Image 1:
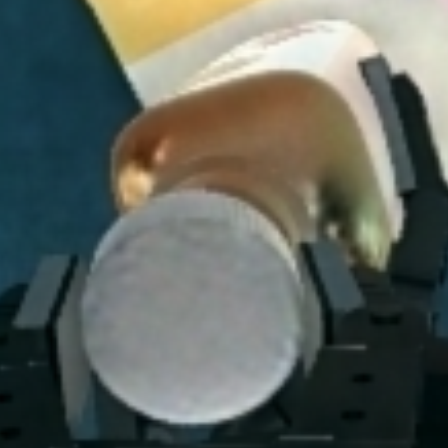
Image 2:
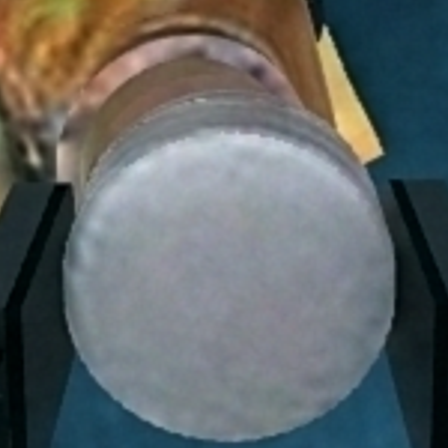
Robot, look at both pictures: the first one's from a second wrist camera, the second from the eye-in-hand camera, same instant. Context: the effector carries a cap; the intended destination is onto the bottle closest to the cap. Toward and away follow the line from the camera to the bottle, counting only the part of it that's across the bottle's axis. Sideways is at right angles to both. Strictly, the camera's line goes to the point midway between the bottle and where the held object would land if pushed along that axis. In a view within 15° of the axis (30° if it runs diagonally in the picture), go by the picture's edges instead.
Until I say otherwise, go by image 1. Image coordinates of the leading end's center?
[193, 291]
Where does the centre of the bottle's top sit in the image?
[213, 261]
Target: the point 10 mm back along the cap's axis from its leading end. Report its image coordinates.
[193, 311]
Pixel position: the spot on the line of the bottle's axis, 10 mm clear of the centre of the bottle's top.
[203, 277]
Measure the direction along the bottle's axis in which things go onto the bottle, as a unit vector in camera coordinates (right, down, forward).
[0.25, -0.26, 0.93]
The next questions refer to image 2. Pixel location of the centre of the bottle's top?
[201, 186]
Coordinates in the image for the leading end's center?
[229, 235]
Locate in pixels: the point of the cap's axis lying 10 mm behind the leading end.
[229, 267]
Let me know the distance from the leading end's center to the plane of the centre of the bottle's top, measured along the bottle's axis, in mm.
17.8
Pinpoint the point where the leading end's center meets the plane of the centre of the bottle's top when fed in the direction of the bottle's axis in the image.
[202, 186]
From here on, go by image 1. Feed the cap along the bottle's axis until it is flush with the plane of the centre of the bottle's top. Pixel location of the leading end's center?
[212, 260]
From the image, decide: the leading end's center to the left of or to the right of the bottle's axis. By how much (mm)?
0.2 mm left
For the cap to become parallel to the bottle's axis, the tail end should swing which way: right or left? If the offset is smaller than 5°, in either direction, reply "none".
Left
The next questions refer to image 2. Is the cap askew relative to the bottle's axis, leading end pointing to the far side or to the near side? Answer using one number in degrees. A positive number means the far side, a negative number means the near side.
+6
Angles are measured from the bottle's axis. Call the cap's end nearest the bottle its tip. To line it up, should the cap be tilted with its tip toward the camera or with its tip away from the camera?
Tilt it 6° with its tip toward the camera.
